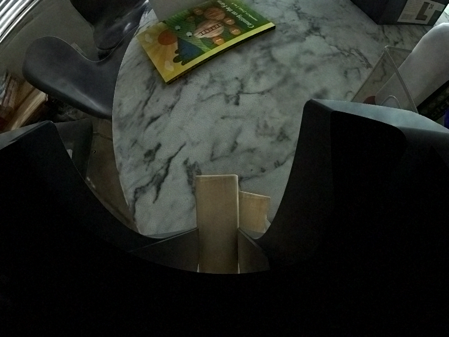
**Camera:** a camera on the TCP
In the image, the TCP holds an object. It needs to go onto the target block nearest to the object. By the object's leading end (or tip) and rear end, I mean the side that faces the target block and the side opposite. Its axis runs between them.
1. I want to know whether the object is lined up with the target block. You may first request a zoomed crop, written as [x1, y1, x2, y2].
[120, 130, 310, 320]
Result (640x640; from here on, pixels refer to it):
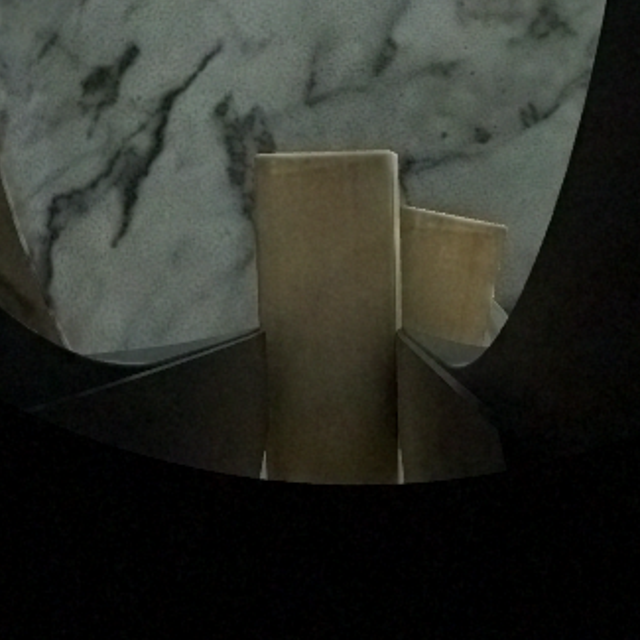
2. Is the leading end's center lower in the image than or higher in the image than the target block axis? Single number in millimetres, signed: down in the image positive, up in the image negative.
-8.7
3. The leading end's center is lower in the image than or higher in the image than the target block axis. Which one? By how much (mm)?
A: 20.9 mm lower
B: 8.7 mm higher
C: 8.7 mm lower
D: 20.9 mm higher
B
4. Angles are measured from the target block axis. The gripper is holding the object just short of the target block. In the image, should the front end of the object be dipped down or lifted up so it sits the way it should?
down
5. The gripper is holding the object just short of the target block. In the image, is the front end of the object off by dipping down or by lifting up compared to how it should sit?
up
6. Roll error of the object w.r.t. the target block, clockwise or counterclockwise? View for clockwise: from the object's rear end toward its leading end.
Counterclockwise
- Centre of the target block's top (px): (416, 382)
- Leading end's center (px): (339, 348)
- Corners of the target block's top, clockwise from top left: (399, 202), (510, 225), (431, 552), (321, 525)
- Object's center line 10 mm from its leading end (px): (331, 361)
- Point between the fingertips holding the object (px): (327, 347)
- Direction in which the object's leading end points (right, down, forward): [0.13, 0.07, 0.99]
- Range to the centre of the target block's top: 15.5 cm
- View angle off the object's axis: 16 deg
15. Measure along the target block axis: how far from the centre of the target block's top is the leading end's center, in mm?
Hard to tell when looking along the axis: about 7 to 23 mm. A side view would settle it.
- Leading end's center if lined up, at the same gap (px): (411, 393)
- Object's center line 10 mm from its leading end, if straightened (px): (330, 352)
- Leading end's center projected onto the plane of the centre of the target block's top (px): (353, 342)
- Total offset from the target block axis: 16.4 mm
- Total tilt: 10 deg
